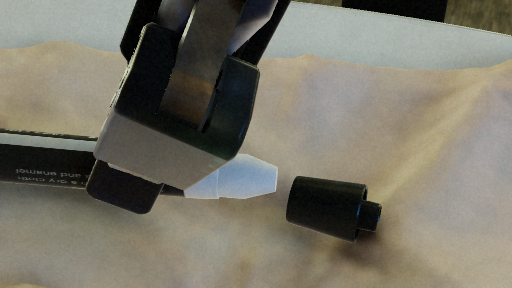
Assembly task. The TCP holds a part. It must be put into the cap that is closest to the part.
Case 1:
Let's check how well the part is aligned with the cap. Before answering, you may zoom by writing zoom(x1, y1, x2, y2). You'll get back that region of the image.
zoom(200, 110, 330, 240)
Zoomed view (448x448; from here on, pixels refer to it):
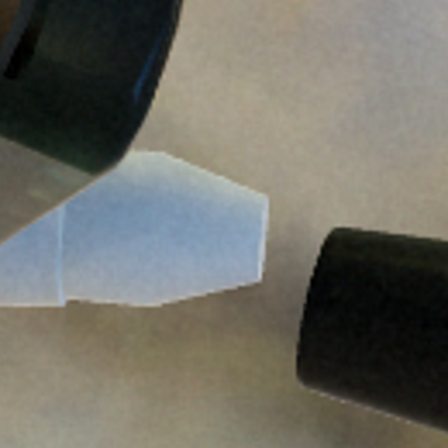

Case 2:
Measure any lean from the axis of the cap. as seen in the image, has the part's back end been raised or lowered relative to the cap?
it's been lowered.

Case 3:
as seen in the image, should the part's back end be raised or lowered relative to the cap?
it should be raised.

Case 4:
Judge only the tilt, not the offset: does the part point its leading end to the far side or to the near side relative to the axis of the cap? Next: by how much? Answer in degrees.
8 degrees to the far side

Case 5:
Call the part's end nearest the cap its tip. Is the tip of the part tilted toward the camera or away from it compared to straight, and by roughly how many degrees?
Away from the camera, 8°

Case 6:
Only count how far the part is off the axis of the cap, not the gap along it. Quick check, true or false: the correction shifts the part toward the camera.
False
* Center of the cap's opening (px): (318, 306)
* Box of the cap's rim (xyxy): [297, 233, 339, 381]
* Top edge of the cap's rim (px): (335, 231)
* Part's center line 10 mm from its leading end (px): (156, 229)
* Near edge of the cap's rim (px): (305, 304)
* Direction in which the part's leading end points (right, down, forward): [0.99, 0.08, -0.09]
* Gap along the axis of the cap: 4.9 mm
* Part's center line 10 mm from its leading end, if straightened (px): (160, 216)
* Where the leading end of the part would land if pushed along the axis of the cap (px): (314, 250)
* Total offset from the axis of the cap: 10.1 mm
